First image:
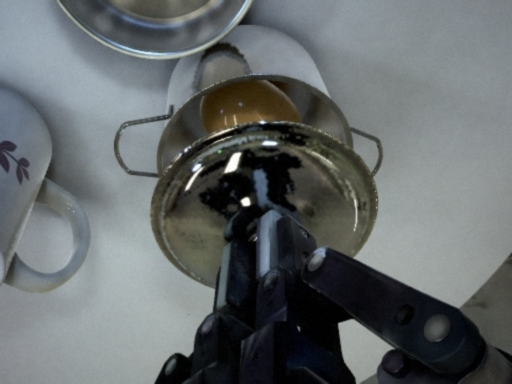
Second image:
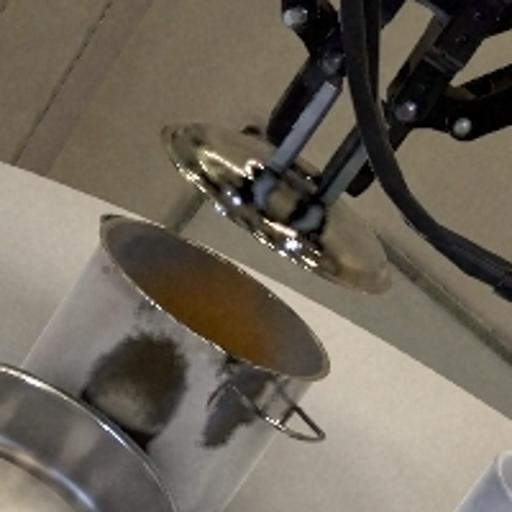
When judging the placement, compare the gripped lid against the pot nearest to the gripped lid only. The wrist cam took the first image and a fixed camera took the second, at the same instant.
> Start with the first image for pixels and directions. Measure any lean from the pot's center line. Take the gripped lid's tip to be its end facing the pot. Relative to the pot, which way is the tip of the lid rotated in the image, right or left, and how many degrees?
Right, 2 degrees
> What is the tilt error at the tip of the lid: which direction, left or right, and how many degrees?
Right, 2°
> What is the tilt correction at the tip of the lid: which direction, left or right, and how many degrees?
Left, 2°
